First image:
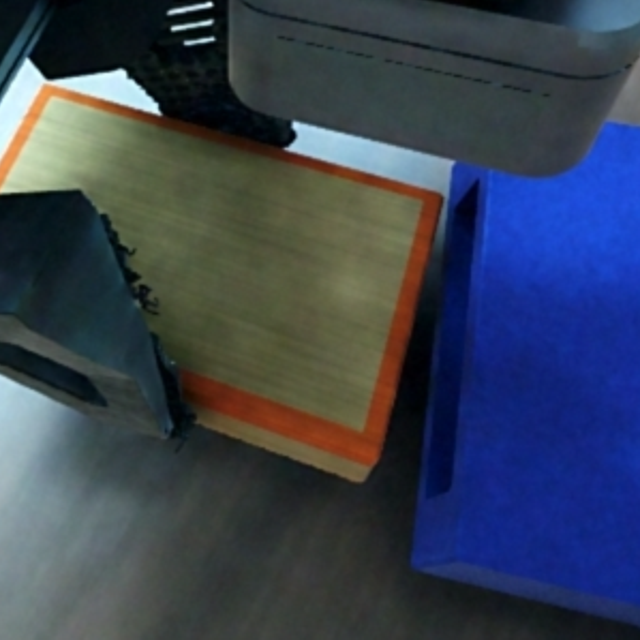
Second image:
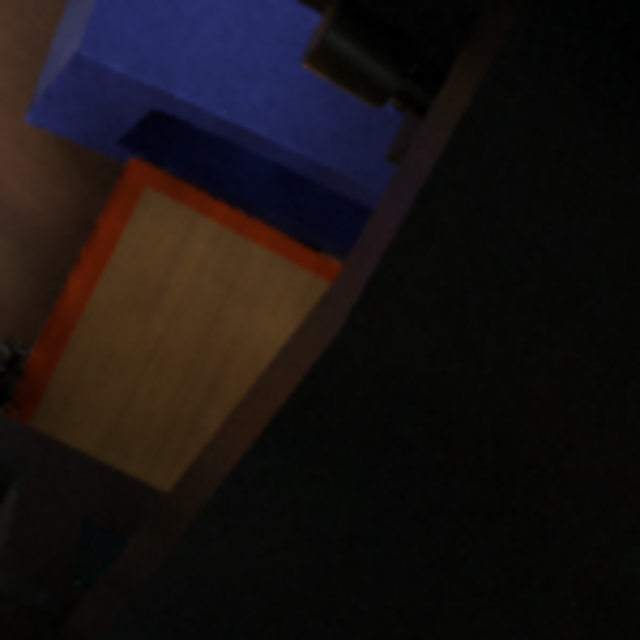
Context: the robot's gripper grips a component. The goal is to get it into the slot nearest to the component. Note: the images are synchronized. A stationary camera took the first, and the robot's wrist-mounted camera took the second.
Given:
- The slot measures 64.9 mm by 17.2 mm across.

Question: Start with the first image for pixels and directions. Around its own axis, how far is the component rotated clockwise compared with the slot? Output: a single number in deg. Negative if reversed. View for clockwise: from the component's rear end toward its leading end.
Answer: -10
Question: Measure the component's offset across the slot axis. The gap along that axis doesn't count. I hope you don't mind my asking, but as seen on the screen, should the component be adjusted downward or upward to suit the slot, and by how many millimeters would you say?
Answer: Upward, 1.5 mm
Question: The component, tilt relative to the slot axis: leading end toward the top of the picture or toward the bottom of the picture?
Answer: down
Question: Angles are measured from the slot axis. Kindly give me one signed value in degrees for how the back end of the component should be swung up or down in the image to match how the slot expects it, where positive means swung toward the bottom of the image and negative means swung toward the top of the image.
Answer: +6°
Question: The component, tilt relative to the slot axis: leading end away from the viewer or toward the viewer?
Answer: toward
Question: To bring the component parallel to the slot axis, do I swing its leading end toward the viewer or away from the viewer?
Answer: away
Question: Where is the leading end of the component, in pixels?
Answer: [406, 332]
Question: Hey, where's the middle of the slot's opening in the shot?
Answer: [452, 334]
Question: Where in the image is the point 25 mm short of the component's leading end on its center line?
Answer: [288, 294]
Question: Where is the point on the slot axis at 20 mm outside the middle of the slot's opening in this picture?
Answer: [353, 313]
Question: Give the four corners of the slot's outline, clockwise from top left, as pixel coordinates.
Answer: [479, 175], [451, 490], [424, 500], [454, 208]
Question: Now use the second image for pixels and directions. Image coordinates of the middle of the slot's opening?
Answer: [314, 207]
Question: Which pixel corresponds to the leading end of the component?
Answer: [300, 259]
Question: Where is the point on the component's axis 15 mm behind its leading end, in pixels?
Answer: [263, 340]
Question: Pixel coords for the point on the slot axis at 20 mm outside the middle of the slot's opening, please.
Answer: [285, 320]
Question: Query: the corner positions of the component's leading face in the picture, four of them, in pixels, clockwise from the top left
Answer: [132, 151], [484, 342], [441, 355], [115, 182]
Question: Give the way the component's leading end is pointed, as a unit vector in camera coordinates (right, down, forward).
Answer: [0.42, -0.90, 0.11]
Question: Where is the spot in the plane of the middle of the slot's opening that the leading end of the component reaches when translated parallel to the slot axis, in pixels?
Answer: [312, 212]
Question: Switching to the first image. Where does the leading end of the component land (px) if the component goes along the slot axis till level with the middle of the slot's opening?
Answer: [449, 341]
